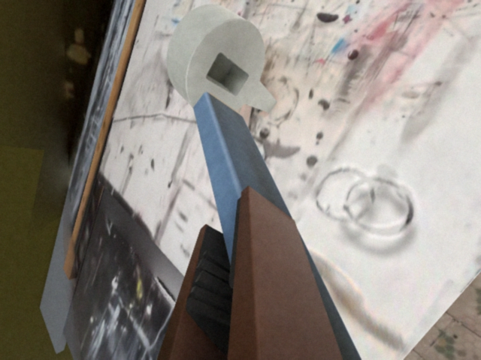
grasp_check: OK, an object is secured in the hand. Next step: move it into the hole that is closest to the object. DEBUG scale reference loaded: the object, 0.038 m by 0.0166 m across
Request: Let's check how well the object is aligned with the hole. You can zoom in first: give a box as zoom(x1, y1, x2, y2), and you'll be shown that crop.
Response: zoom(50, 0, 340, 290)
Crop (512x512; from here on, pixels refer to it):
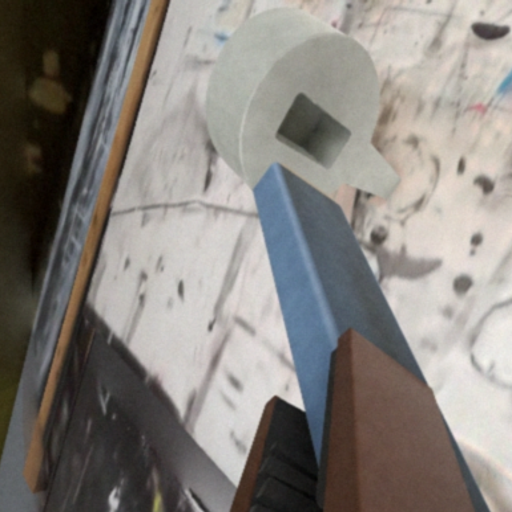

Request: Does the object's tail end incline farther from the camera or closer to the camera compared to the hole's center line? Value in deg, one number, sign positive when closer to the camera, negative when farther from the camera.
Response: 20

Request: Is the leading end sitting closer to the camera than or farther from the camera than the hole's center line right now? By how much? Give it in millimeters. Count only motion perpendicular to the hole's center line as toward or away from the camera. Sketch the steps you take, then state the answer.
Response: Leading end at (297, 194), hole at (316, 135)
Gap along the axis ≈ 27.1 mm
Pushed straight in, it lands at (264, 162)
Its miss has a component of 26.3 px closer to the camera
Scale that way ≈ 1.62 px/mm
Offset = 26.3 / 1.62 = 16.2 mm
Answer: Closer, 16.2 mm

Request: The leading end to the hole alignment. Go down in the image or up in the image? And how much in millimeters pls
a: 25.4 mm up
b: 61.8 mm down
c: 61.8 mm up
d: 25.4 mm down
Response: a

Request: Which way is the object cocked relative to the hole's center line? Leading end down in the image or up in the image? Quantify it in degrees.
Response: Up, 12°

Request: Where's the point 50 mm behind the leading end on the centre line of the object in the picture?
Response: (325, 270)

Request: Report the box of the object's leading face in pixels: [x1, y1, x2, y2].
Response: [256, 159, 334, 223]

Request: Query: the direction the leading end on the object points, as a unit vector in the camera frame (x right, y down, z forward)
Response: [-0.27, -0.75, 0.61]

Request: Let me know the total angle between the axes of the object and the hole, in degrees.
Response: 23°
